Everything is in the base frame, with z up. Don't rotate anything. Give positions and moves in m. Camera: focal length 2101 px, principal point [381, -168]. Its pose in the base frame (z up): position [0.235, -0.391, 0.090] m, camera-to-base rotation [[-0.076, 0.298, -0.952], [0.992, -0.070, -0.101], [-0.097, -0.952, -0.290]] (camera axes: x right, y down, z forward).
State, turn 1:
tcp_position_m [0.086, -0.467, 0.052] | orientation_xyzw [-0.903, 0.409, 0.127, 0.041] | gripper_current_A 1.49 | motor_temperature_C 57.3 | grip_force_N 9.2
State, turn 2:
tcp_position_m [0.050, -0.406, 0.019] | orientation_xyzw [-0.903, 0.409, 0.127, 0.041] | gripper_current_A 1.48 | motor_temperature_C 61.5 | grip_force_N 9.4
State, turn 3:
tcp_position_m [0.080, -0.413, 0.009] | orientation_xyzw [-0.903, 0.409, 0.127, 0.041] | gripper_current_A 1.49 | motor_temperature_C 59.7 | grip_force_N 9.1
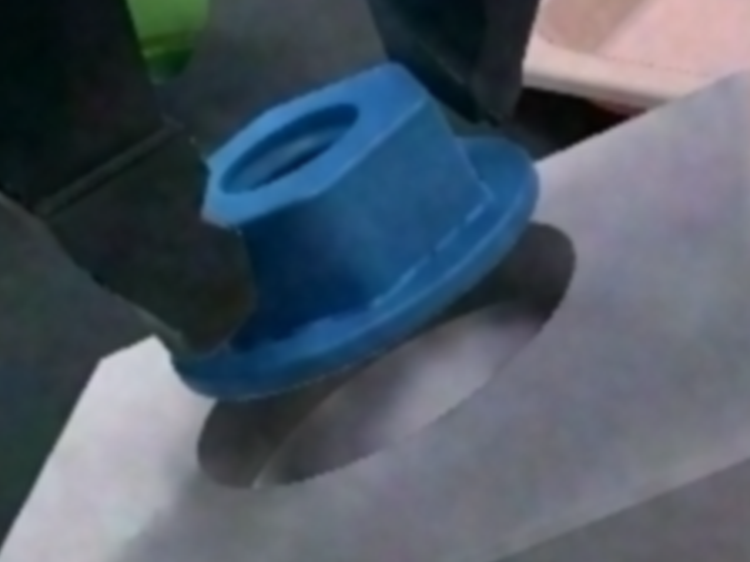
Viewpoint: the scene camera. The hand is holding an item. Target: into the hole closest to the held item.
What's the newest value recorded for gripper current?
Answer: 1.49 A
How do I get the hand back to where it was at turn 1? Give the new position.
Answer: [0.086, -0.467, 0.052]
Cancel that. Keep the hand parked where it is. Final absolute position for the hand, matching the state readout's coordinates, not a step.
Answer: [0.080, -0.413, 0.009]
